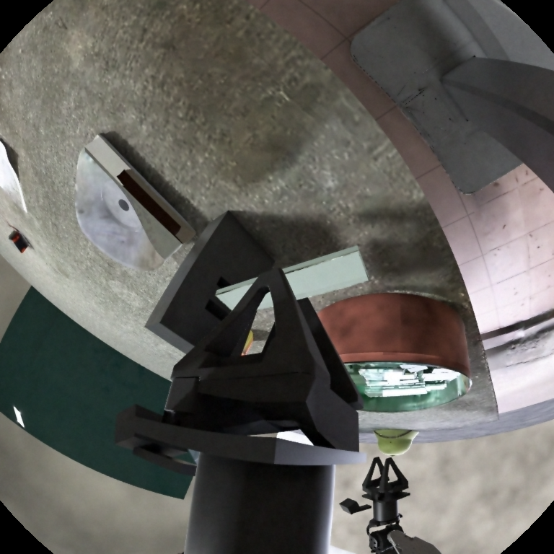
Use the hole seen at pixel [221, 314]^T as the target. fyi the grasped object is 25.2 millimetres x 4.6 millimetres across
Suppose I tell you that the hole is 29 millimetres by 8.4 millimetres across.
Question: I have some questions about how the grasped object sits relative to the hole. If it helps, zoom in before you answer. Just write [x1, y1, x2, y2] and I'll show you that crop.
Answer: [190, 190, 380, 380]
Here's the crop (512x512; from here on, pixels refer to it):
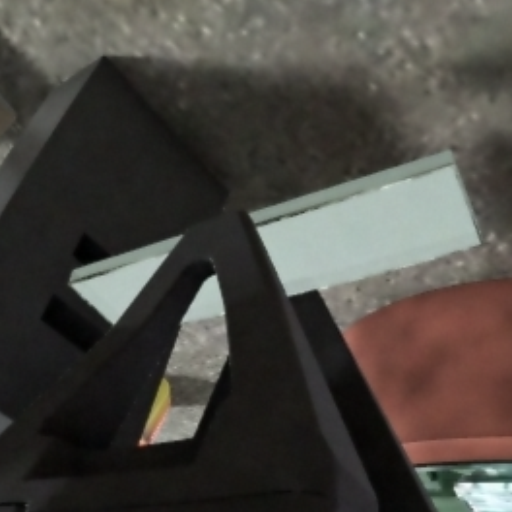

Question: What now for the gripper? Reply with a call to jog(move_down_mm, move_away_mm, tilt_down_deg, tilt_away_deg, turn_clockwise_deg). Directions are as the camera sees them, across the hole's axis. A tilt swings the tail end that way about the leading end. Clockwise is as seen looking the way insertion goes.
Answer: jog(7.3, -2.5, 1, -13, 2)

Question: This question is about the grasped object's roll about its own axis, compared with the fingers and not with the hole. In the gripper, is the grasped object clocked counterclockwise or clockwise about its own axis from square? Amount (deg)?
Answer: Counterclockwise, 1 degree
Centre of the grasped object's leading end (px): (100, 305)
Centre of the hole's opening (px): (86, 336)
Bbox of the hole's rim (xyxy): [40, 292, 128, 377]
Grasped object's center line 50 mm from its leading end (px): (270, 257)
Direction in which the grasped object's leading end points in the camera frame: [-0.87, 0.27, 0.41]
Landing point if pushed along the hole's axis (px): (87, 308)
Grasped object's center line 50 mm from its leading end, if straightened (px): (246, 265)
